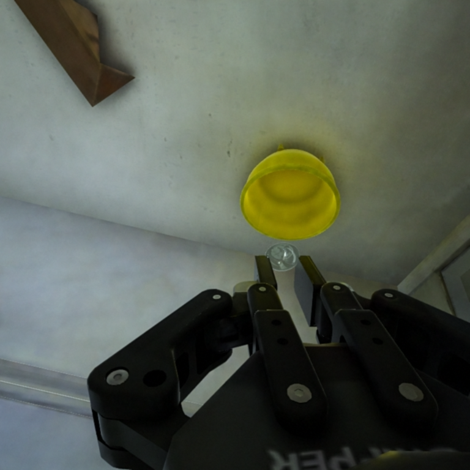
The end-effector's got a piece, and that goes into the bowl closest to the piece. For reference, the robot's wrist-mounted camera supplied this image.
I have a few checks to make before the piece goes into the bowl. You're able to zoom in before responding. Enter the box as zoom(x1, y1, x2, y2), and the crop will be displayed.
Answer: zoom(220, 130, 400, 310)
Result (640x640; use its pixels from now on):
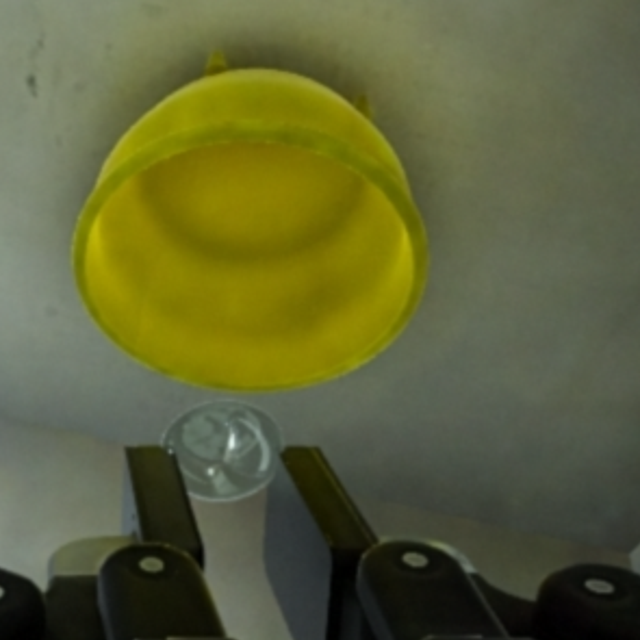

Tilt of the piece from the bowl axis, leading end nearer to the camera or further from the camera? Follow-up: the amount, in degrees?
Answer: Further, 2°

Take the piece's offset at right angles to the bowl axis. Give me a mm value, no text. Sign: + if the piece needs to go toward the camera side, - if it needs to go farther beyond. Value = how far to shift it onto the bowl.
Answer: 6.0

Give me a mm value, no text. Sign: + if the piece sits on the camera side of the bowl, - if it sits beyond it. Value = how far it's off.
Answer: -6.0

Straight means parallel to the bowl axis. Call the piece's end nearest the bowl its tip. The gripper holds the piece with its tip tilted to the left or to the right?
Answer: The tip is tilted to the left.

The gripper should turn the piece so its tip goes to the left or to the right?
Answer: So the tip goes to the right.

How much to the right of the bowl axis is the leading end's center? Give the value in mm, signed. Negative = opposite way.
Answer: -1.7
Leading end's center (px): (220, 433)
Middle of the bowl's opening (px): (243, 277)
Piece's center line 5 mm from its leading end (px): (223, 458)
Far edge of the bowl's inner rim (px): (234, 385)
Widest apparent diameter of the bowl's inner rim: 327 px
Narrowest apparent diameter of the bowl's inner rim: 242 px
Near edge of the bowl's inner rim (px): (255, 142)
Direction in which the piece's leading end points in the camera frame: [-0.01, -0.71, 0.71]
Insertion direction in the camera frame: [0.17, -0.73, 0.66]
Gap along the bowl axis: 29.8 mm
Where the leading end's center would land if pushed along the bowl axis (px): (231, 302)
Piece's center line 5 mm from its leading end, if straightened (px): (217, 459)
